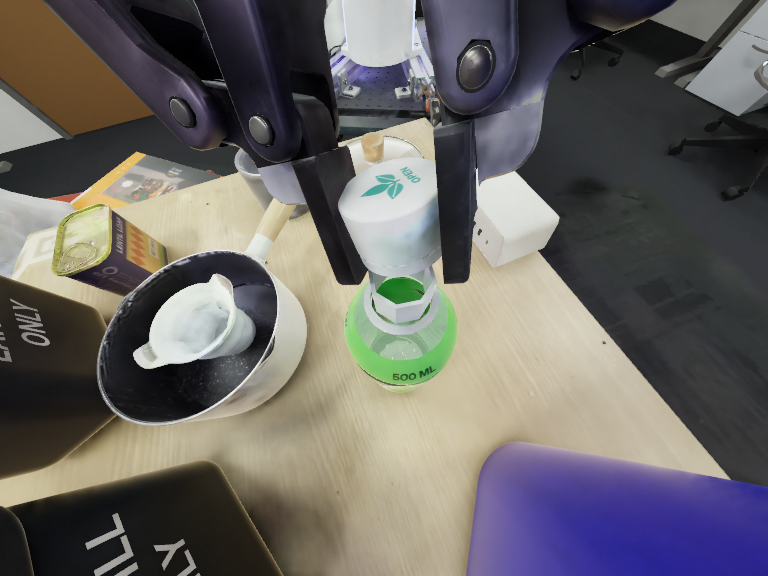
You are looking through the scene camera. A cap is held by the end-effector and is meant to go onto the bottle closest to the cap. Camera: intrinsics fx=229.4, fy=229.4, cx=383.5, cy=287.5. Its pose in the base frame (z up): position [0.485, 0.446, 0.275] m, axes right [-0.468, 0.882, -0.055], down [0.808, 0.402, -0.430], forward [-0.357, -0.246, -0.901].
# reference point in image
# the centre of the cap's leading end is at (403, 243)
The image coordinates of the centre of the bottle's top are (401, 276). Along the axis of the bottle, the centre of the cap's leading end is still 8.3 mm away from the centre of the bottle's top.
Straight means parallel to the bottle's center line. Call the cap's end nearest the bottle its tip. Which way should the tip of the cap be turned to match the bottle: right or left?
Left

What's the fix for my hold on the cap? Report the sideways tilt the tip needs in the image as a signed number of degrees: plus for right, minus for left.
-13°

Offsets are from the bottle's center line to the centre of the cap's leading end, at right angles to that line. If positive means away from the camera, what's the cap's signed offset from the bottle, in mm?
+8.1 mm

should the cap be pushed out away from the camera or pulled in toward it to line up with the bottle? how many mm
pulled in toward the camera, 8.1 mm

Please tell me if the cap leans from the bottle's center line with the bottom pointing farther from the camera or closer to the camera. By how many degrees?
12 degrees closer

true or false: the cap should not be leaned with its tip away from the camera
false

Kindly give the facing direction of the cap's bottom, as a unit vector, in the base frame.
[0.09, 0.28, -0.95]

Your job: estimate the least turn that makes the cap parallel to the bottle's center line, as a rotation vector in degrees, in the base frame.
[-17, 5, 0]

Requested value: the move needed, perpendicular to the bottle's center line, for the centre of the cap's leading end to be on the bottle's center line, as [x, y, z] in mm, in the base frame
[7.4, 3.3, 0.0]

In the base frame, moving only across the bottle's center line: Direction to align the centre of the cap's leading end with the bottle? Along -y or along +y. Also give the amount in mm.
3.3 mm +y

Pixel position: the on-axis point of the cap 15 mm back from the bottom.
(392, 203)

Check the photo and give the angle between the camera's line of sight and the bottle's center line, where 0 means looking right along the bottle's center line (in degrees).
28

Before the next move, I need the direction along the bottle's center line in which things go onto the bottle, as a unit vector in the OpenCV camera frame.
[0.06, 0.43, 0.90]

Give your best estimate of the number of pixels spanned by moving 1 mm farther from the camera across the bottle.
2.5

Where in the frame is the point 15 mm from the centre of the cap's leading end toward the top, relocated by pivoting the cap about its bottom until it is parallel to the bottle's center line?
(404, 209)

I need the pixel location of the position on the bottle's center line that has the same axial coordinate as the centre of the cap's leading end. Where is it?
(402, 263)

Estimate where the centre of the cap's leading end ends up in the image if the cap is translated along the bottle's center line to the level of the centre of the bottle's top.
(402, 256)

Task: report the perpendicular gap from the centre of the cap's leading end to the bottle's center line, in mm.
8.1
